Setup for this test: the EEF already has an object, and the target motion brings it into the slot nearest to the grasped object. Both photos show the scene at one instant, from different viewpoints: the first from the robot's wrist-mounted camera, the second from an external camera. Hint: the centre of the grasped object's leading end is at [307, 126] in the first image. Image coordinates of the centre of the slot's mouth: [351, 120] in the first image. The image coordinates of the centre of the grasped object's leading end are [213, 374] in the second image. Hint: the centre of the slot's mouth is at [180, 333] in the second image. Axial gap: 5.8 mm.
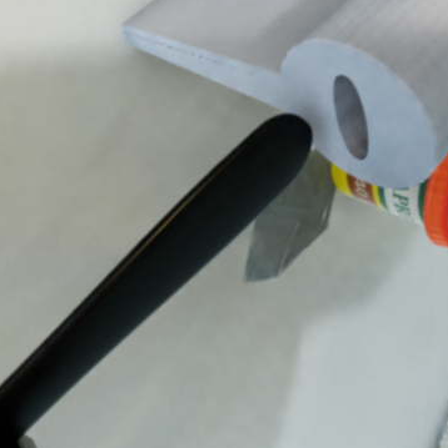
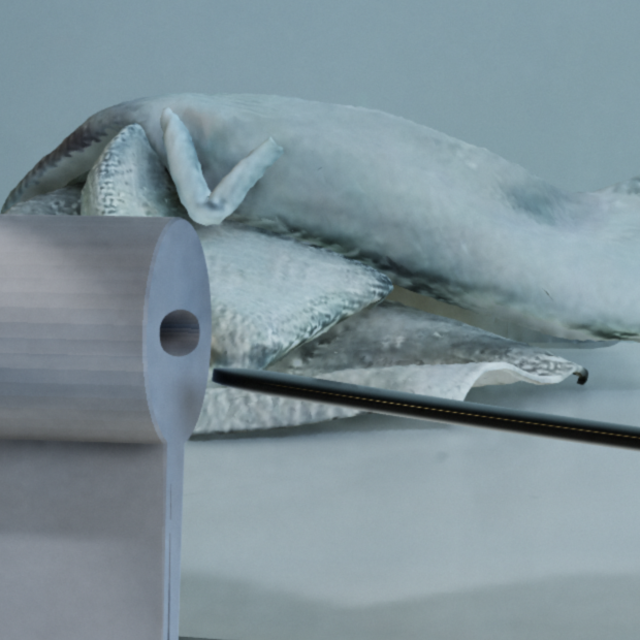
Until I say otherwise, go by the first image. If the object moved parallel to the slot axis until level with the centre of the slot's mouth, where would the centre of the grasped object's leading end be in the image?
[325, 109]
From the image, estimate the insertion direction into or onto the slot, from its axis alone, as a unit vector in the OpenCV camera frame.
[0.66, -0.64, 0.39]
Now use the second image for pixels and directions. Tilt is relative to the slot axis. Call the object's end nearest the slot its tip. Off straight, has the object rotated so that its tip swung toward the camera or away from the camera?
Toward the camera
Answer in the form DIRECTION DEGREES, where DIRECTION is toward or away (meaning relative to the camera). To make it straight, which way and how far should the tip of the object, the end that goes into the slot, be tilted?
away 6
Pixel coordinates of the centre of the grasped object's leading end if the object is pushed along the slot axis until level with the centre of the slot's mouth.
[178, 373]
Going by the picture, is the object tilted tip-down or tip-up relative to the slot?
tip-up
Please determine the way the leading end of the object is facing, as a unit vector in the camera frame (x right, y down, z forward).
[-0.98, -0.14, 0.11]
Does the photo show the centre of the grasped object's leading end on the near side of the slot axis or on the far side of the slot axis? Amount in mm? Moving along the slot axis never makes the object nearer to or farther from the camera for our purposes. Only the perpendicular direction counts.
0 mm
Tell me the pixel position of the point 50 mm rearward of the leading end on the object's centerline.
[517, 417]
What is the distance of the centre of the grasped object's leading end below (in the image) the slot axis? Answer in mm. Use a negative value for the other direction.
7
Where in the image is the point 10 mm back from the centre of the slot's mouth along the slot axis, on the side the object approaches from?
[239, 334]
